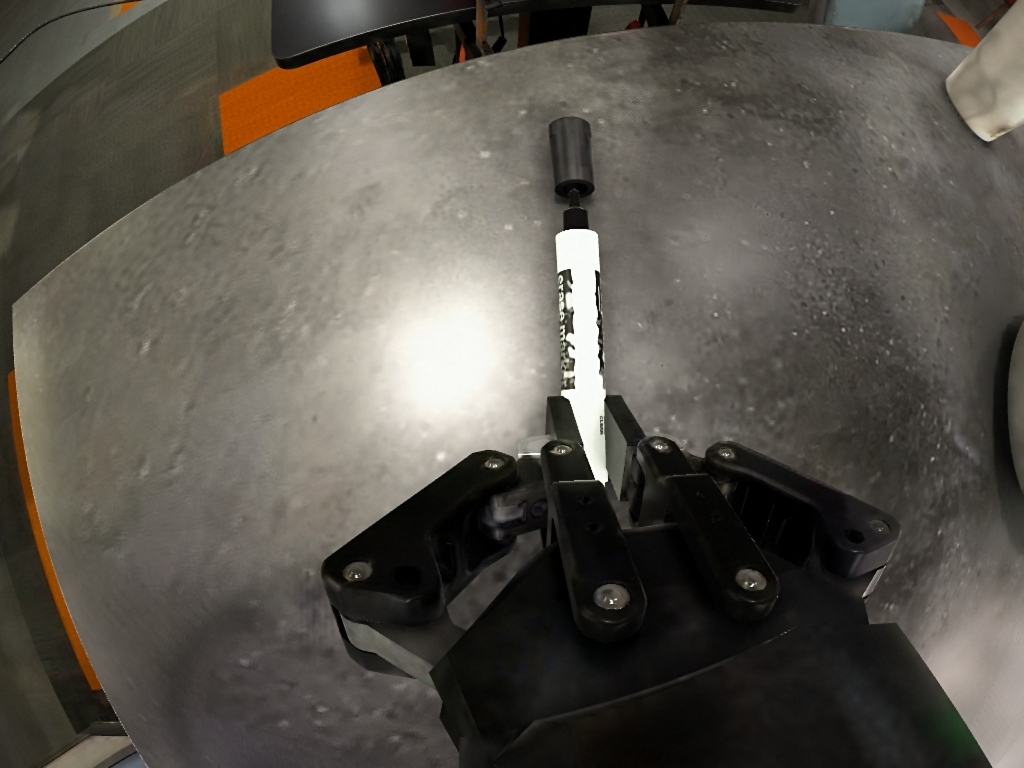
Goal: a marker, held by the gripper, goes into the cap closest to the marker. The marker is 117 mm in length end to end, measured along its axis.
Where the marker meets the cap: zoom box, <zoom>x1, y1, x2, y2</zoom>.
<zoom>520, 120, 640, 240</zoom>
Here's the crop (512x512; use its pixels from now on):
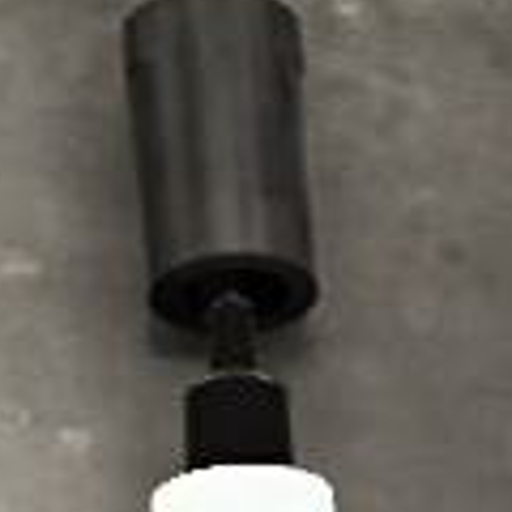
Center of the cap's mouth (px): (233, 295)
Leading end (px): (228, 291)
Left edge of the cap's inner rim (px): (177, 299)
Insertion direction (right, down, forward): [-0.02, -0.99, 0.12]
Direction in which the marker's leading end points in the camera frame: [-0.02, -1.00, 0.08]
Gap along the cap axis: 2.5 mm
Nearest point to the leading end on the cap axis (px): (235, 318)
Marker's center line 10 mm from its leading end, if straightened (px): (236, 386)
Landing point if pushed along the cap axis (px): (226, 268)
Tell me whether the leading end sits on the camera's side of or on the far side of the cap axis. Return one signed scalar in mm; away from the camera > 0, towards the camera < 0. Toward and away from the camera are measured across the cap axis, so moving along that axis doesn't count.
-5.2
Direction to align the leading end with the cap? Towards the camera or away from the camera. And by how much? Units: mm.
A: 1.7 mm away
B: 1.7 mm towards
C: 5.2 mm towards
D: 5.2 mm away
D
